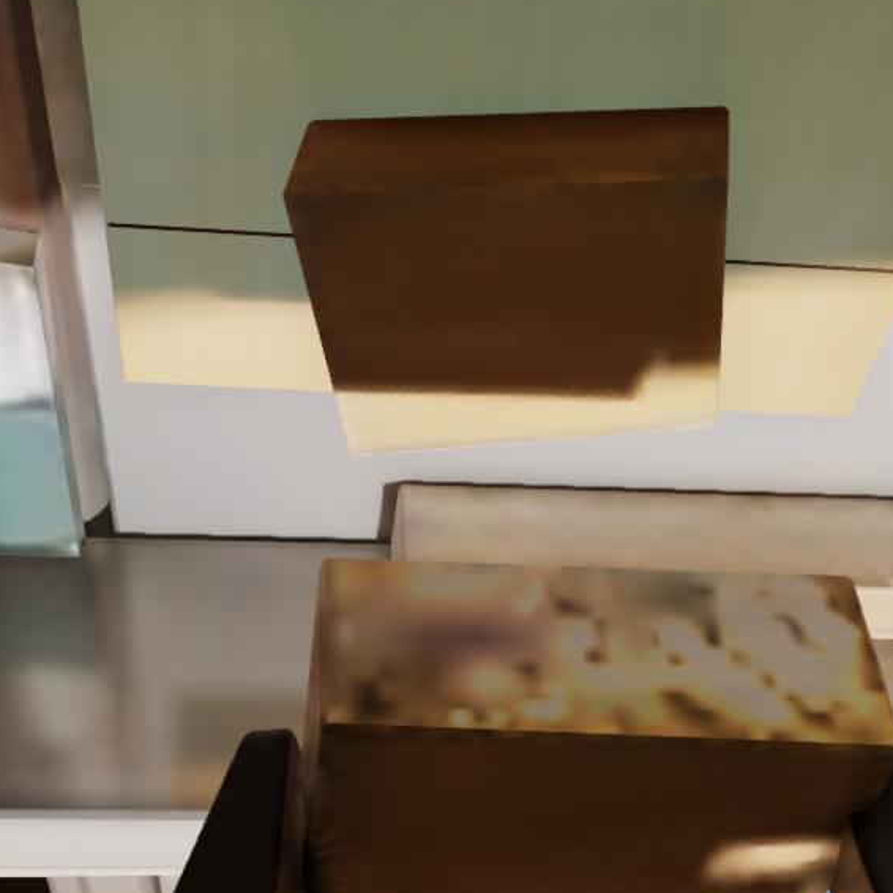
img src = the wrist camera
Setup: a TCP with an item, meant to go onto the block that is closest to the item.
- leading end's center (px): (559, 693)
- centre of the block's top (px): (521, 325)
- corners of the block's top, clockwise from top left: (278, 196), (733, 157), (720, 432), (348, 463)
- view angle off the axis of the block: 49.3 degrees
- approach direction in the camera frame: [-0.05, -0.77, 0.64]
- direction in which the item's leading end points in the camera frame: [-0.03, -0.77, 0.64]
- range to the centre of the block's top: 17.9 cm
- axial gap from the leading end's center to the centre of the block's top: 49.4 mm
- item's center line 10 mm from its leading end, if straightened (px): (567, 798)
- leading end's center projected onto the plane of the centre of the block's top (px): (528, 288)
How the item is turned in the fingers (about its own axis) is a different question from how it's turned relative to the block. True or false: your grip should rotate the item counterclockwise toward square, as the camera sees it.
True
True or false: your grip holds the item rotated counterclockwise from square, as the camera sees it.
False
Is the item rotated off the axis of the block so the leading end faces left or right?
right
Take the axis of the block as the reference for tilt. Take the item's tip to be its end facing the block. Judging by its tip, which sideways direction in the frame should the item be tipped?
Left
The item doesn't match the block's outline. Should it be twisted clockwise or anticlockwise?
anticlockwise
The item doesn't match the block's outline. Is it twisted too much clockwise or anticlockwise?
clockwise
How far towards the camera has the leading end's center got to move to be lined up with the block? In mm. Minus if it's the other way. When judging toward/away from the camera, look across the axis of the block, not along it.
-6.2
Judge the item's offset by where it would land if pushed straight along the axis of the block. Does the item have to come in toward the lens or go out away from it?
out
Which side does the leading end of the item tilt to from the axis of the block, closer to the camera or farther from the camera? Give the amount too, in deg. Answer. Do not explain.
0.5 degrees farther
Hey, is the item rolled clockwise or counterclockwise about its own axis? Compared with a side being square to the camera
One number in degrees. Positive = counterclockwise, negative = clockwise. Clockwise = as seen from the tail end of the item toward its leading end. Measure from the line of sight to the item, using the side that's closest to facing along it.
-10.2
